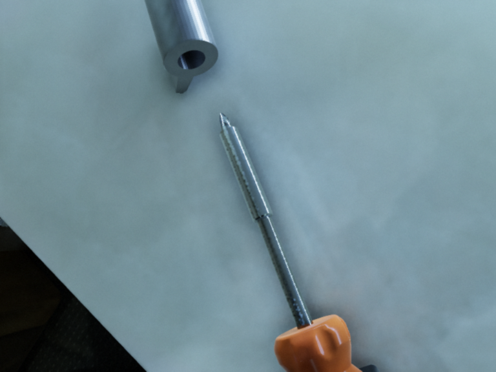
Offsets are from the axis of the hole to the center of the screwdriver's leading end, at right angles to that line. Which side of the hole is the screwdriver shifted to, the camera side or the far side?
The far side, 7 mm.
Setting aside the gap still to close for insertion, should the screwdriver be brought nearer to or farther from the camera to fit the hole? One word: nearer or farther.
nearer
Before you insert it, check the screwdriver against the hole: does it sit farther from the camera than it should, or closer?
Farther
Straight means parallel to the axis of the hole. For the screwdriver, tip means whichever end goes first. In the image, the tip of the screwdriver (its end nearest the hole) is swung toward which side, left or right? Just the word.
left
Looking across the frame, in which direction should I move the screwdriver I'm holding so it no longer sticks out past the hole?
To the left.
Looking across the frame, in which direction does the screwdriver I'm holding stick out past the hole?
To the right.
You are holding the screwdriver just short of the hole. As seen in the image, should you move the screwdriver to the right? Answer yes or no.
No
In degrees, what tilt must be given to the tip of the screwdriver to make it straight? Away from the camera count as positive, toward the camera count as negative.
-7°
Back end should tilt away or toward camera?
away
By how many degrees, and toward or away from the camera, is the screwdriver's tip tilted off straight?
7 degrees, away from the camera.
